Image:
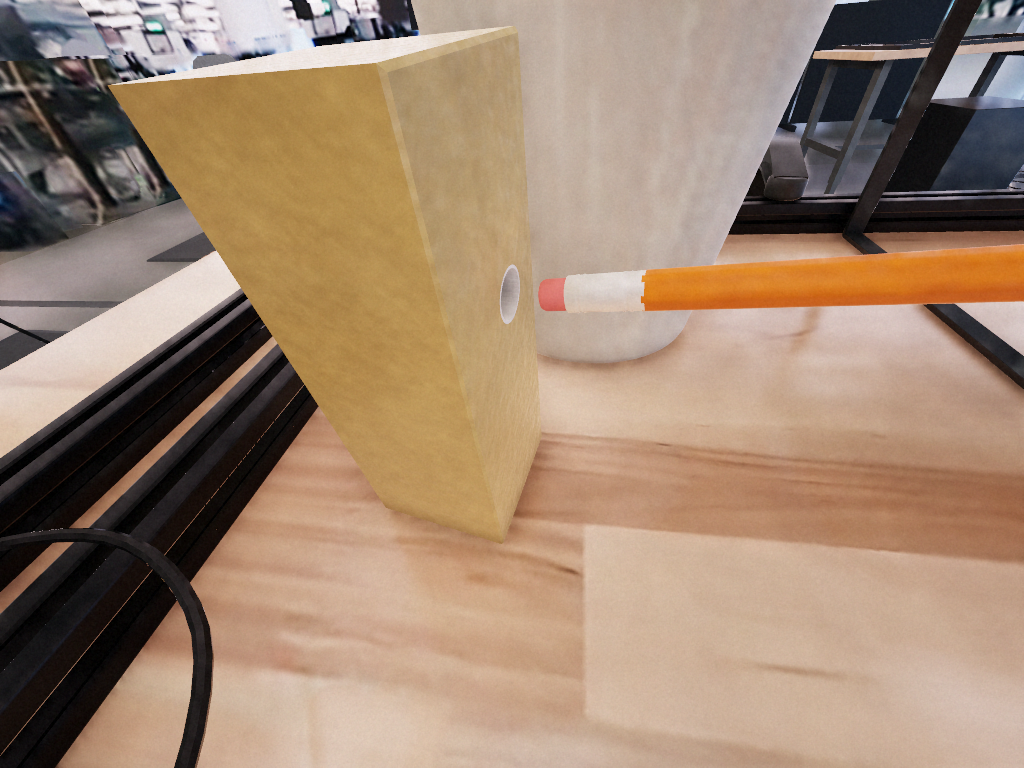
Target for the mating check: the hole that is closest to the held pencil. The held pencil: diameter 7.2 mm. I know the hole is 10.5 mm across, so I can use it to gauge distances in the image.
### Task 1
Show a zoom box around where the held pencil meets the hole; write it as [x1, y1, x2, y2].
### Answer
[470, 200, 740, 470]
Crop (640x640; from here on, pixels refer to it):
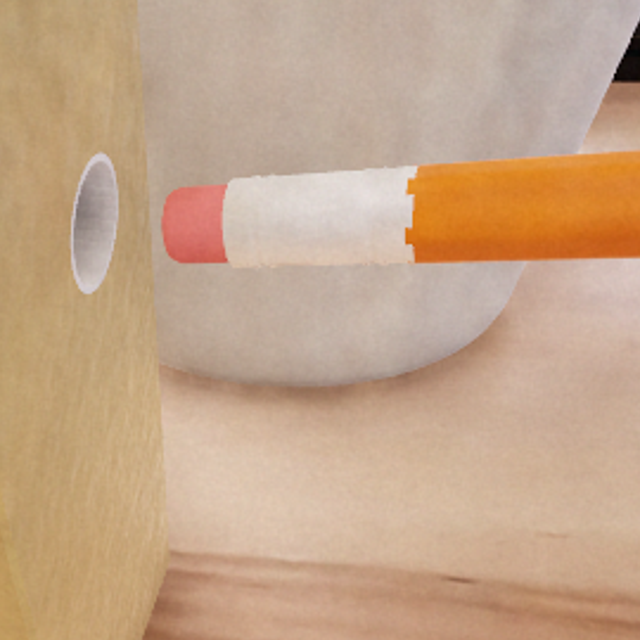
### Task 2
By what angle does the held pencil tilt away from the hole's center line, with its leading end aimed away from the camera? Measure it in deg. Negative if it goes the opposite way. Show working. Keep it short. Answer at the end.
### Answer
If it were straight, the held pencil would be seen about 75° from end-on
It's seen about 70° from end-on
Its tail end leans 75 - 70 = 5° closer to the camera, so its leading end points farther from the camera
So: 5
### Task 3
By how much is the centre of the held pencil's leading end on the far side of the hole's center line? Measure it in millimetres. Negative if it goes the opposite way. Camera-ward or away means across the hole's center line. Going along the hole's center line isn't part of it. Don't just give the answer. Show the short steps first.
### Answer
Leading end at (170, 226), hole at (95, 224)
Gap along the axis ≈ 6.5 mm
Pushed straight in, it lands at (96, 218)
Its miss has a component of 0.4 px farther from the camera
Scale that way ≈ 3.85 px/mm
Offset = 0.4 / 3.85 = 0.1 mm
So: 0.1
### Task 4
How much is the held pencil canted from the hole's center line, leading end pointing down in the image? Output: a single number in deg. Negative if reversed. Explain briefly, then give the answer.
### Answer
Leading end at (170, 226)
30 mm back along its center line: (576, 207)
If it were straight, that would be at (563, 269)
The difference has a component of 62.0 px up in the image
At about 14.54 px/mm, that's 62.0 / 14.54 = 4.3 mm
Its tail end leans asin(4.3 / 30) = 8° that way, so its leading end points down in the image
So: 8
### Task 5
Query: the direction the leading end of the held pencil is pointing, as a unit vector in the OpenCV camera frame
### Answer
[-0.91, -0.05, 0.41]
